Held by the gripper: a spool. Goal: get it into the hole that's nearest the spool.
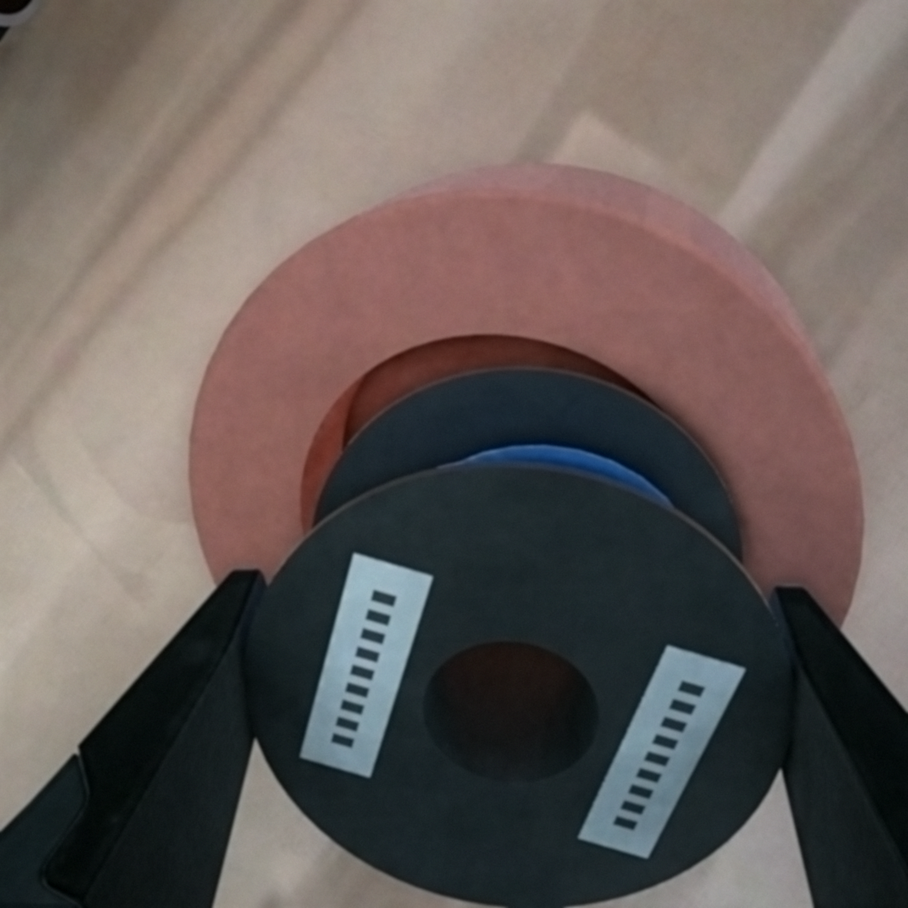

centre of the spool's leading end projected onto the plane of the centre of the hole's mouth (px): [526, 552]
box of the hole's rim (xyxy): [300, 334, 716, 708]
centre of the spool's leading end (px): [521, 568]
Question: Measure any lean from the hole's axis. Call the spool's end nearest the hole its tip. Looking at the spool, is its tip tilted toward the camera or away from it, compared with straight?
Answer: away
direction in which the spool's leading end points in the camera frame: [0.11, -0.41, 0.91]
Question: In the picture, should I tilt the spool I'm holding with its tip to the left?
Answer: No
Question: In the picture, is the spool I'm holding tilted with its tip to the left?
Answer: Yes
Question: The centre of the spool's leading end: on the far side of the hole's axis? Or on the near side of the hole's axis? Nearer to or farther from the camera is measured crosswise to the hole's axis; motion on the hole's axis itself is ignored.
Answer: far side
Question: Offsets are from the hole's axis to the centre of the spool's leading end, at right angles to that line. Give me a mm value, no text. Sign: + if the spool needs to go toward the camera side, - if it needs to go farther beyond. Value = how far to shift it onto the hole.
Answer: 1.0
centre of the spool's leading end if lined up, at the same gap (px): [492, 553]
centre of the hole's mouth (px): [498, 537]
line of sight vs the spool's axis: 31°
